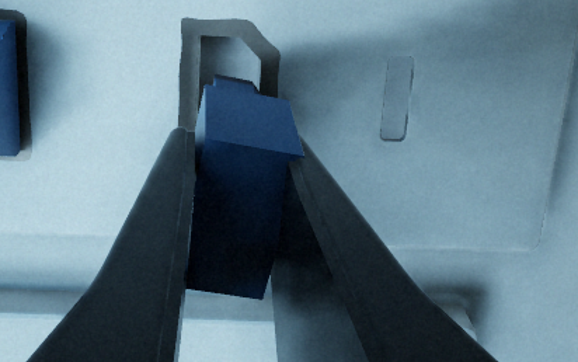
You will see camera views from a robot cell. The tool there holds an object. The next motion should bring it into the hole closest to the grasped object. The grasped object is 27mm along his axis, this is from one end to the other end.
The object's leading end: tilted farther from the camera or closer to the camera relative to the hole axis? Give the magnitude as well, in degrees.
7° closer
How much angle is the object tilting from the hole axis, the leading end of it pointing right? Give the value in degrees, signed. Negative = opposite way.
-2
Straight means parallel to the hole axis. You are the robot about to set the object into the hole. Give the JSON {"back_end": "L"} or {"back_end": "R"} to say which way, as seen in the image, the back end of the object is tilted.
{"back_end": "R"}
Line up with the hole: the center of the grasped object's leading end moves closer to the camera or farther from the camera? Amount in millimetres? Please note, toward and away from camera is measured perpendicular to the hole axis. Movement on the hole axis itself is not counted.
4.2 mm closer
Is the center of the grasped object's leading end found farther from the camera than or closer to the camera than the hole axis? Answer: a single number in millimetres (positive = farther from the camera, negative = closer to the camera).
4.2
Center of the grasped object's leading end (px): (228, 127)
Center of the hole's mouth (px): (227, 94)
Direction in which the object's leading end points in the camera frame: [-0.07, -0.41, 0.91]
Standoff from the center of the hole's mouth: 4.0 mm
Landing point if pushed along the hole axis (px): (228, 119)
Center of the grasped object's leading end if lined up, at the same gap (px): (227, 101)
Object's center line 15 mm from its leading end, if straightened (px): (227, 162)
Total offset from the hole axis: 4.2 mm
